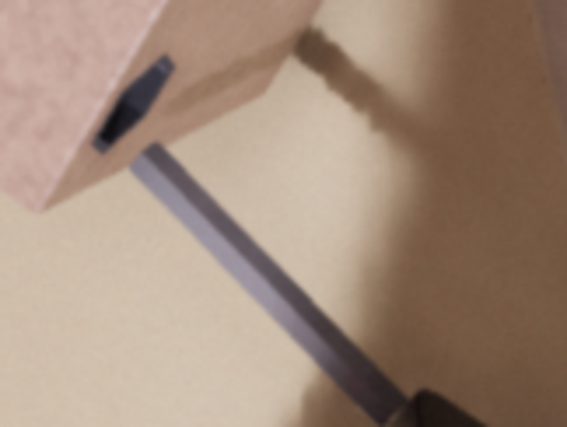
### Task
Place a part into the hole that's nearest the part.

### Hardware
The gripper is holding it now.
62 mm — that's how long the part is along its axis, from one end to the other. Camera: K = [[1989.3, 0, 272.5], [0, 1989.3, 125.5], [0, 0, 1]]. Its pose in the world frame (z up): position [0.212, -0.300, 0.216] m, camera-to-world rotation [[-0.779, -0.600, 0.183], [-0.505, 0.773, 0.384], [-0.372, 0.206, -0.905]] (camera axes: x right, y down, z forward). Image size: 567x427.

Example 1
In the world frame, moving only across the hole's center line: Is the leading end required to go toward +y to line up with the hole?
no
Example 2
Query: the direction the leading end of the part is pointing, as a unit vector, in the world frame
[0.99, -0.11, -0.07]
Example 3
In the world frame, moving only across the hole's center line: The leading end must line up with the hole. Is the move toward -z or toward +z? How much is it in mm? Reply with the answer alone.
-z, 0.2 mm
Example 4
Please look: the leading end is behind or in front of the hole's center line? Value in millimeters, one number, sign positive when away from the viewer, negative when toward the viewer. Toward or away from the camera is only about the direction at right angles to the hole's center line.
1.4
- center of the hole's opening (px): (133, 104)
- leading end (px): (144, 156)
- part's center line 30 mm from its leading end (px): (360, 381)
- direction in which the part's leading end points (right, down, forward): [-0.69, -0.70, 0.20]
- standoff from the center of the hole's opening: 3.6 mm
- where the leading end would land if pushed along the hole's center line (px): (115, 133)
